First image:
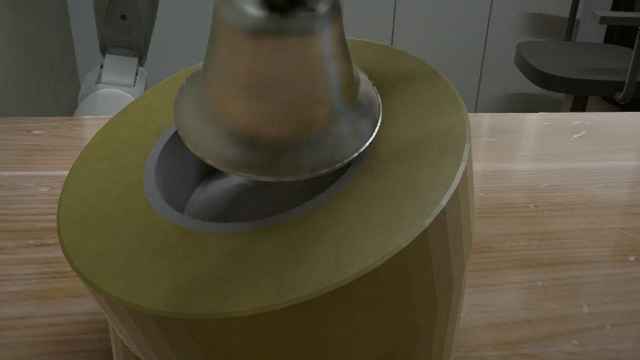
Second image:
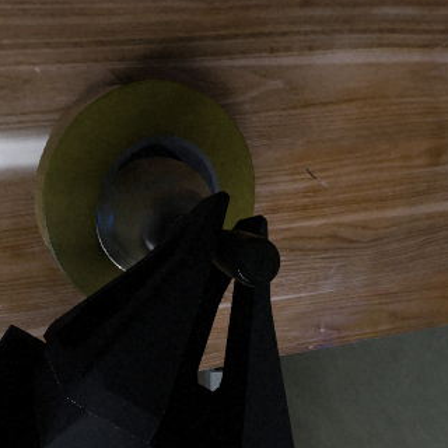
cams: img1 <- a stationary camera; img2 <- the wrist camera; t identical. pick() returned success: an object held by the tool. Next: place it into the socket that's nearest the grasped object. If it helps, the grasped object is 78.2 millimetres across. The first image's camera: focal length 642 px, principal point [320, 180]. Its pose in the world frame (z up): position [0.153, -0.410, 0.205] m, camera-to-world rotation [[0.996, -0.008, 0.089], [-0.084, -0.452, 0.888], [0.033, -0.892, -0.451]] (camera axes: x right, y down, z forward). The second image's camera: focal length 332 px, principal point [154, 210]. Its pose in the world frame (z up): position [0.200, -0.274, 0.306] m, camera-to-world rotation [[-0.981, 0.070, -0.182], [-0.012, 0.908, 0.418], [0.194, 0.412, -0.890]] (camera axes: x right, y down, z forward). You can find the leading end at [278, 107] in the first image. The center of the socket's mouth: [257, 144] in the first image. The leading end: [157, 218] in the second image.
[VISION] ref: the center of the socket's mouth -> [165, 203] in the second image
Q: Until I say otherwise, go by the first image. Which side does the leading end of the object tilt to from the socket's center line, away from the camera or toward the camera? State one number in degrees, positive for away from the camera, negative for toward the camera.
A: 9

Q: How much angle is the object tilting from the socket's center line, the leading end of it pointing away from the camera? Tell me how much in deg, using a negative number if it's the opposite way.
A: 9

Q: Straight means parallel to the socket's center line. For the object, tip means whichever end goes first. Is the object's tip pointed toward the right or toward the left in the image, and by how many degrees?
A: Toward the left, 12°

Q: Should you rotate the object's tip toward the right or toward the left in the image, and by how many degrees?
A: Toward the right, 12°

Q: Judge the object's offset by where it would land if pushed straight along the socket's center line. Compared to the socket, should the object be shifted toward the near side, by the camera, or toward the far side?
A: Toward the near side, 5 mm.
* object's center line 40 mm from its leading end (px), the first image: [278, 16]
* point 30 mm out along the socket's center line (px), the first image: [235, 79]
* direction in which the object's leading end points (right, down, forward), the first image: [-0.04, 0.68, 0.73]
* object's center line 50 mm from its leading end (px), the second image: [179, 228]
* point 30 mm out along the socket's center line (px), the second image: [188, 211]
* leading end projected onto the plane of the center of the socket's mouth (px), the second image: [150, 215]
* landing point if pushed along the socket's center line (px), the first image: [285, 128]

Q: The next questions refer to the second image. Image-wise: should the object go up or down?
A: Up

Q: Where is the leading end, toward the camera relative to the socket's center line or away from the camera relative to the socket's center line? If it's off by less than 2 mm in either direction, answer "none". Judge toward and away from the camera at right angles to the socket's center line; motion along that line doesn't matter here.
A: toward

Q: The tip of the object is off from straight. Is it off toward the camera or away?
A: away

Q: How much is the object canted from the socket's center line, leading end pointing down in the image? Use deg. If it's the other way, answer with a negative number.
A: 0
